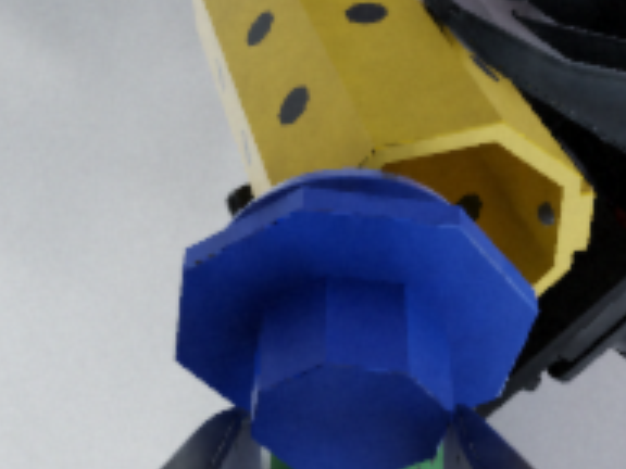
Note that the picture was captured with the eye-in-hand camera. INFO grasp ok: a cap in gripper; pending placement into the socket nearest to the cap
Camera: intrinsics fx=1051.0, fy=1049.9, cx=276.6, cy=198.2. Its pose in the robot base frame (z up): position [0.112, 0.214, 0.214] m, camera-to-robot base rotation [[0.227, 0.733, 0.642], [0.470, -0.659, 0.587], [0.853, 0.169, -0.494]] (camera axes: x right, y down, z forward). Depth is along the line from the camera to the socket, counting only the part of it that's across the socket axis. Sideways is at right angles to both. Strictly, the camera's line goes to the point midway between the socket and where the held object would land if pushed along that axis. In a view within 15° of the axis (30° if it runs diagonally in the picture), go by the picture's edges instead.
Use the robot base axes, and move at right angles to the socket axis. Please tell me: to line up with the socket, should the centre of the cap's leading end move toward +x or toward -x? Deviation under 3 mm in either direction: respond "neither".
+x
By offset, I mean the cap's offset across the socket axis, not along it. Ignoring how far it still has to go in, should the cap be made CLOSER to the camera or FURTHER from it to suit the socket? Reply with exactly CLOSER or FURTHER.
FURTHER
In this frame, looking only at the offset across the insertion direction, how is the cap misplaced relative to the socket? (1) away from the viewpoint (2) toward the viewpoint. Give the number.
2
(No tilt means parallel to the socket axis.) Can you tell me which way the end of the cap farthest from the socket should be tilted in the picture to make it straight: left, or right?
Right
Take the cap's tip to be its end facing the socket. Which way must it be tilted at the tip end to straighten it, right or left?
left
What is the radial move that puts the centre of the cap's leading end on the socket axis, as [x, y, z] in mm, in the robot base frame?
[11.8, 9.4, 10.4]
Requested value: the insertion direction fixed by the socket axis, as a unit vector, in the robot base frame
[0.00, 0.74, -0.67]
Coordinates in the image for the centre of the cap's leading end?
(349, 255)
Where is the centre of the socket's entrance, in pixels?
(437, 255)
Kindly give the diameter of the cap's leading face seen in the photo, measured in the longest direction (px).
251 px
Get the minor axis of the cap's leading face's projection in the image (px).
171 px
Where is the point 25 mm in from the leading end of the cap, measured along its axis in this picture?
(349, 400)
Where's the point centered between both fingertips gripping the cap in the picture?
(345, 384)
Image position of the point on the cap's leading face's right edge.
(471, 226)
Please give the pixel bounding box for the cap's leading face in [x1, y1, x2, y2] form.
[224, 162, 474, 334]
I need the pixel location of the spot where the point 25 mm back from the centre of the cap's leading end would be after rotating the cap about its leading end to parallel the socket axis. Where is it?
(403, 384)
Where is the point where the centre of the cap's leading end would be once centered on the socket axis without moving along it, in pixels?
(451, 281)
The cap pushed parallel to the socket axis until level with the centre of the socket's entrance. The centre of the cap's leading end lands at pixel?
(337, 229)
